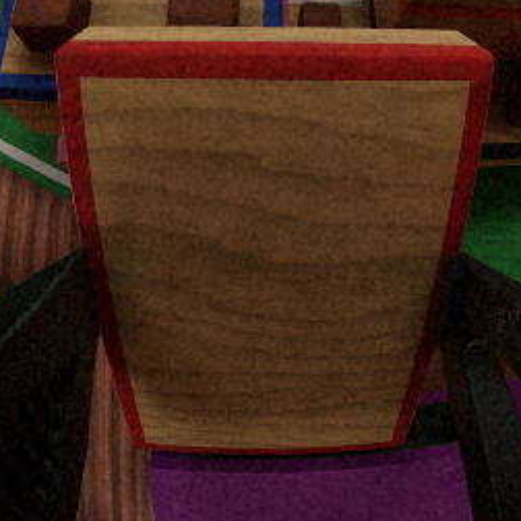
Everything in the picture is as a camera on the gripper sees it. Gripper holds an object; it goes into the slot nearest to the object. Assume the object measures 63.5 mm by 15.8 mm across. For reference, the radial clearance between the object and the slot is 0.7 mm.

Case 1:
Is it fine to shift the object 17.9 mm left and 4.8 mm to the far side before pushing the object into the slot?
No. That move goes the wrong way. Tilt the object's back end 16° to the far side, pivoting on its leading end. Move the object 17.9 mm right and 4.8 mm to the far side. Then guide it straight in.
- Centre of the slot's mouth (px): (341, 433)
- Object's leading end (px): (268, 430)
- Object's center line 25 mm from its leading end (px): (269, 367)
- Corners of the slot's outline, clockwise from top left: (212, 414), (452, 401), (474, 438), (208, 457)
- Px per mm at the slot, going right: 4.0
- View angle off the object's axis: 34°
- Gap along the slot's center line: 4.0 mm
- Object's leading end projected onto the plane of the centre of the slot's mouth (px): (268, 441)
